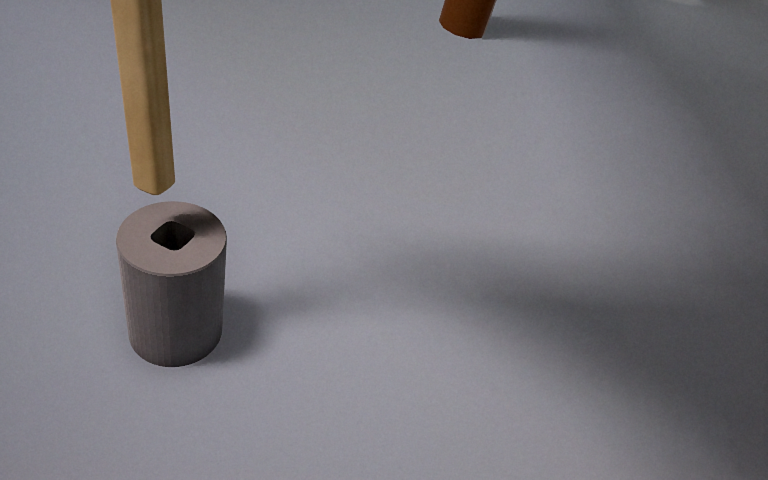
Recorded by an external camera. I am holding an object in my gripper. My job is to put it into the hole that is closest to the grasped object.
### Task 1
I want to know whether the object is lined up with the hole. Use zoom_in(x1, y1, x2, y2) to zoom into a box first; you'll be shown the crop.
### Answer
zoom_in(40, 60, 270, 290)
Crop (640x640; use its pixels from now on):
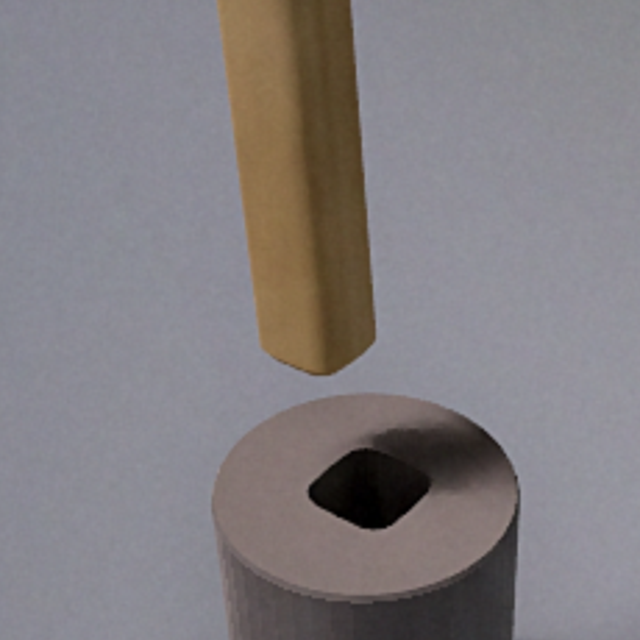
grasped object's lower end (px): [319, 350]
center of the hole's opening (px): [369, 488]
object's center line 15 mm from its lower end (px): [302, 176]
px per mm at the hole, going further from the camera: 8.7
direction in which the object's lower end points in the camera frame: [-0.16, 0.76, 0.63]
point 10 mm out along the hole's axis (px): [366, 396]
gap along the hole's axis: 12.3 mm
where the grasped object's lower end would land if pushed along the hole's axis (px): [327, 466]
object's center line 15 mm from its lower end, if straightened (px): [309, 187]
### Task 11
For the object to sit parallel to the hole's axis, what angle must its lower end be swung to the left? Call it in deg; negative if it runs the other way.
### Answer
2
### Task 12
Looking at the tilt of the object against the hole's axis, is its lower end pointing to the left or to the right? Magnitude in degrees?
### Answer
2° right
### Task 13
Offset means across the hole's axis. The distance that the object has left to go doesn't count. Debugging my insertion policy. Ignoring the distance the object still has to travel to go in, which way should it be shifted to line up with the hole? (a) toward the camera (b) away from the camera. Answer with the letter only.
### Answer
a
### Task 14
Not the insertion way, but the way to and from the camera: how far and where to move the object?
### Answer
2.8 mm closer to the camera
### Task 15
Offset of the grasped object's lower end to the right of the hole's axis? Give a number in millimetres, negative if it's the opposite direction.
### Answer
-3.2
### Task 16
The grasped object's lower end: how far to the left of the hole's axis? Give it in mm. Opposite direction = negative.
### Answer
3.2
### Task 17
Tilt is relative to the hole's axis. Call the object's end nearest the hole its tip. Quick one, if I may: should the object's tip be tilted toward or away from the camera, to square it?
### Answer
Away
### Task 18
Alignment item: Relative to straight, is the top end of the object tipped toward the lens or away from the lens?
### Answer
The top end is tipped 5° away from the lens.
